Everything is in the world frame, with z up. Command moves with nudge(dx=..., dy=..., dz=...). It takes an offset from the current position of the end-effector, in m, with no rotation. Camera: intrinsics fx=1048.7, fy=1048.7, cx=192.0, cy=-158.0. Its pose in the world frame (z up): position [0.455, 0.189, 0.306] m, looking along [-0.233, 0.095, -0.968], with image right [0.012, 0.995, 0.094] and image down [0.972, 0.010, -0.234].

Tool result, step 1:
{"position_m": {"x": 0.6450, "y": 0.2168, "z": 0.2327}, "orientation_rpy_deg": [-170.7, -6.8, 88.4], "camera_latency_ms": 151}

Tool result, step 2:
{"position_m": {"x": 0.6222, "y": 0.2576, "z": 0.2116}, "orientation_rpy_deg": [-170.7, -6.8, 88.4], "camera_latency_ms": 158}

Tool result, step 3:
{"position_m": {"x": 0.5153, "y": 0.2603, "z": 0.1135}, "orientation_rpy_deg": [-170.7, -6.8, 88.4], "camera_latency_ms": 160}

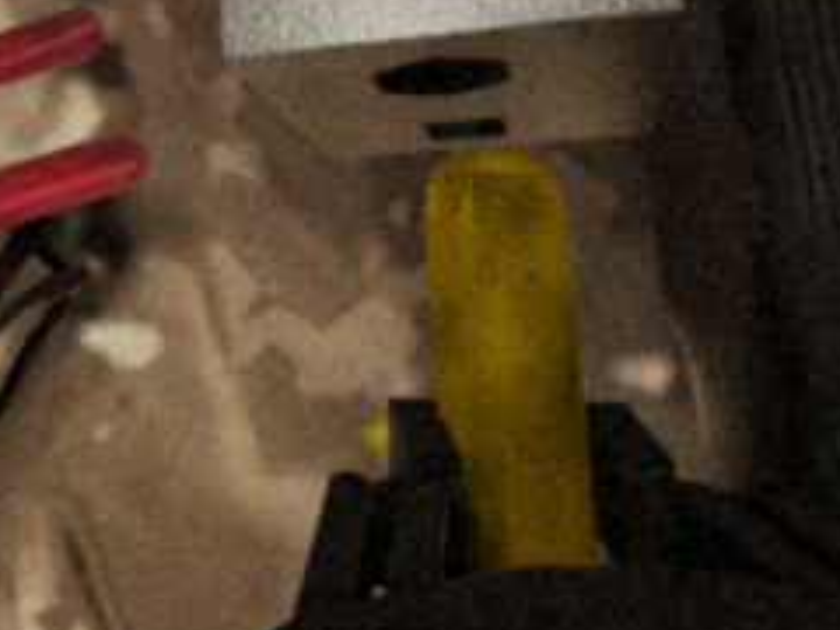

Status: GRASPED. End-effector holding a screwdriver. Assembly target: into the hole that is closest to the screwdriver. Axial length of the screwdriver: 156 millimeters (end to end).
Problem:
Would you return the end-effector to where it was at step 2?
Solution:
nudge(dx=0.1069, dy=-0.0027, dz=0.0981)
